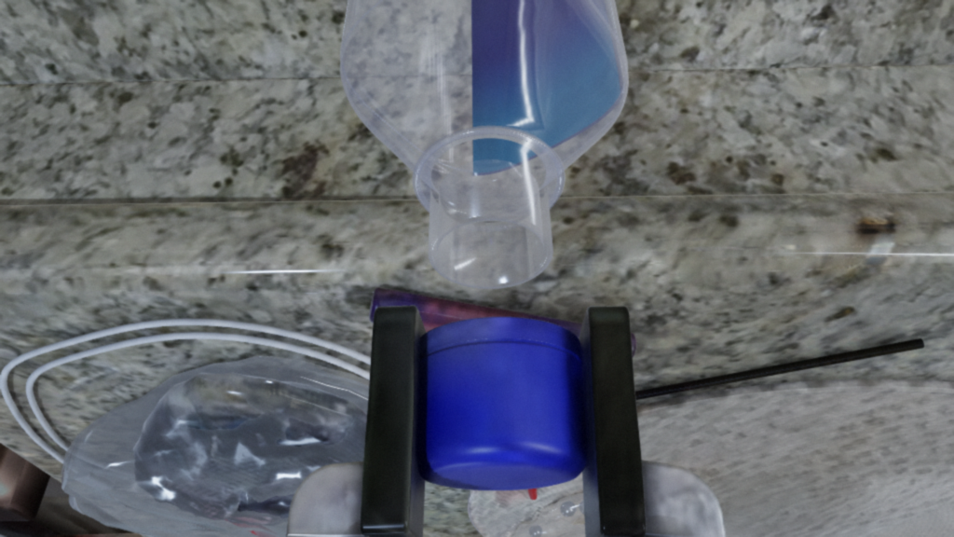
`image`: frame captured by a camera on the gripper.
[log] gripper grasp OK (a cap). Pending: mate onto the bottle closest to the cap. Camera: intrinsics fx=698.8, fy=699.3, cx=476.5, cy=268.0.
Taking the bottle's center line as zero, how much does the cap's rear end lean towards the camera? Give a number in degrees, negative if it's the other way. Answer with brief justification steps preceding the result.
If it were straight, the cap would be seen about 61° from end-on
It's seen about 70° from end-on
Its rear end leans 70 - 61 = 9° farther from the camera, so its leading end points closer to the camera
=> -9

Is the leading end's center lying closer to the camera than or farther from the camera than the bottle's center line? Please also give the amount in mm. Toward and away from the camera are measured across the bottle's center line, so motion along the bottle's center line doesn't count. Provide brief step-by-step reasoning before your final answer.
Leading end at [497, 348], bottle at [490, 255]
Gap along the axis ≈ 21.1 mm
Pushed straight on, it lands at [494, 256]
Its miss has a component of 1.5 px farther from the camera
Scale that way ≈ 2.94 px/mm
Offset = 1.5 / 2.94 = 0.5 mm
=> 0.5 mm farther

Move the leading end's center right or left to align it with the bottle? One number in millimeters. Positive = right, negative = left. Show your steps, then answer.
Leading end at [497, 348], bottle at [490, 255]
Gap along the axis ≈ 21.1 mm
Pushed straight on, it lands at [494, 256]
Its miss has a component of 4.2 px right
Scale that way ≈ 4.95 px/mm
Offset = 4.2 / 4.95 = 0.8 mm
=> -0.8
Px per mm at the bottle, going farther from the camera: 3.0
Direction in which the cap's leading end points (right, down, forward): [-0.01, -0.89, 0.45]
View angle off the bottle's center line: 53°
